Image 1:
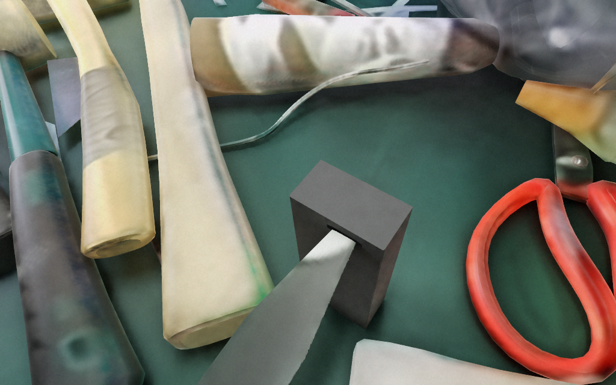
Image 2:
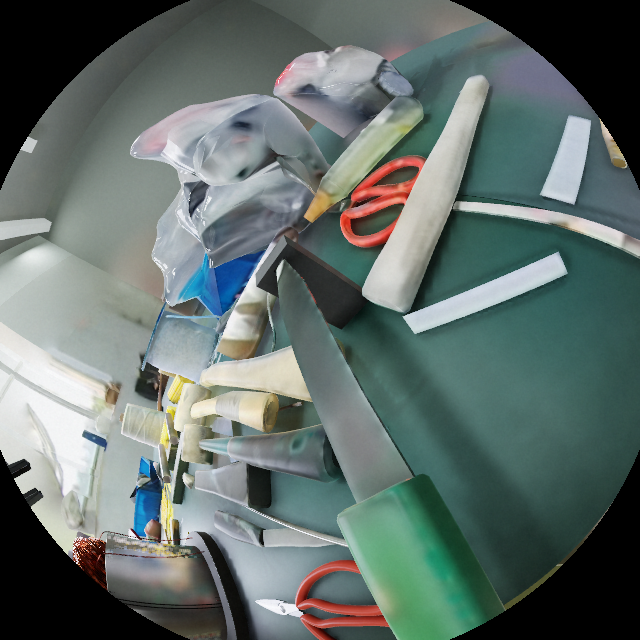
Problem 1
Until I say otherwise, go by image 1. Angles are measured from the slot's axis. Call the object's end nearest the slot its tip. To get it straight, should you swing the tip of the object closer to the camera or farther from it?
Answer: farther
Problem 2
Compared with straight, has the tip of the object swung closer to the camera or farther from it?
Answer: closer
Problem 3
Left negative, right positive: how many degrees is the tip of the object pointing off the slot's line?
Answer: -4°
